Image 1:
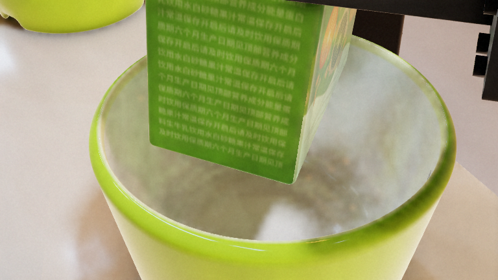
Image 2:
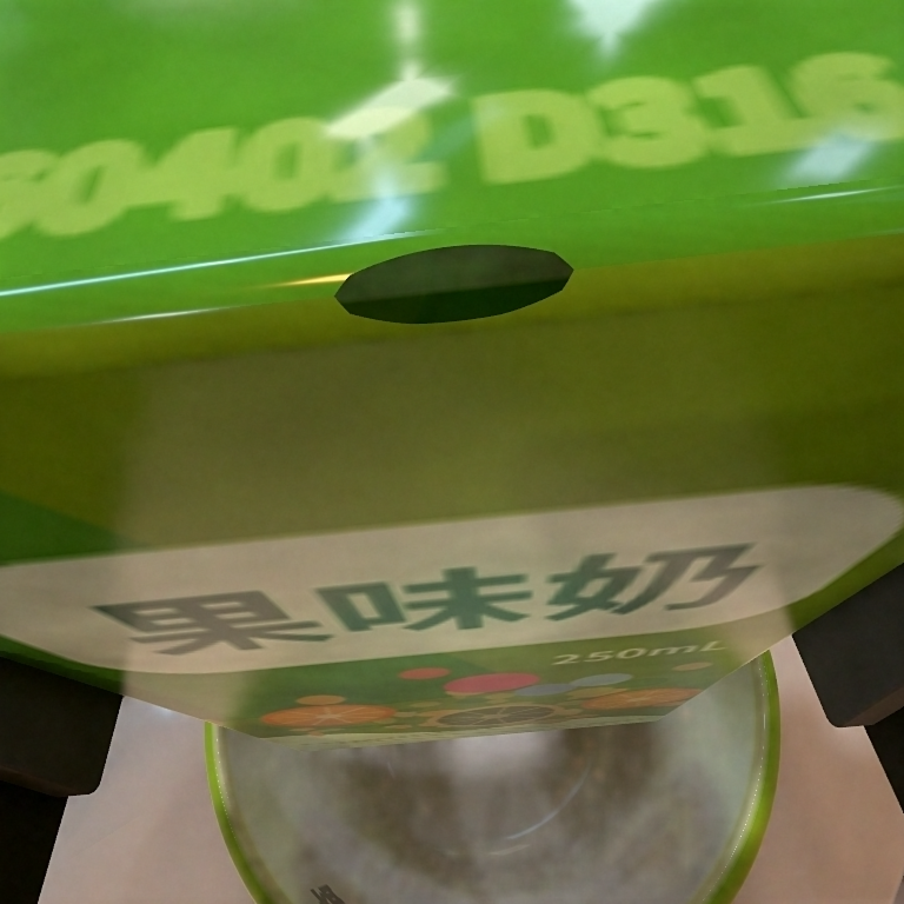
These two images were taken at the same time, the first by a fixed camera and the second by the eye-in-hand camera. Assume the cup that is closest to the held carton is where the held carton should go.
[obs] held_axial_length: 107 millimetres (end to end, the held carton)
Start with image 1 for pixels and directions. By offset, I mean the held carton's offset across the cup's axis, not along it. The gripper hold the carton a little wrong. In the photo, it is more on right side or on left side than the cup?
Left side
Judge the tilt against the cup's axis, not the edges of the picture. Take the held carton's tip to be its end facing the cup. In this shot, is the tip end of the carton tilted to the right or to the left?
It's tilted to the left.
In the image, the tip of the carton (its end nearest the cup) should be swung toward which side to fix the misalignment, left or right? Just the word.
right
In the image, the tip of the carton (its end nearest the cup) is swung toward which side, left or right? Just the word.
left
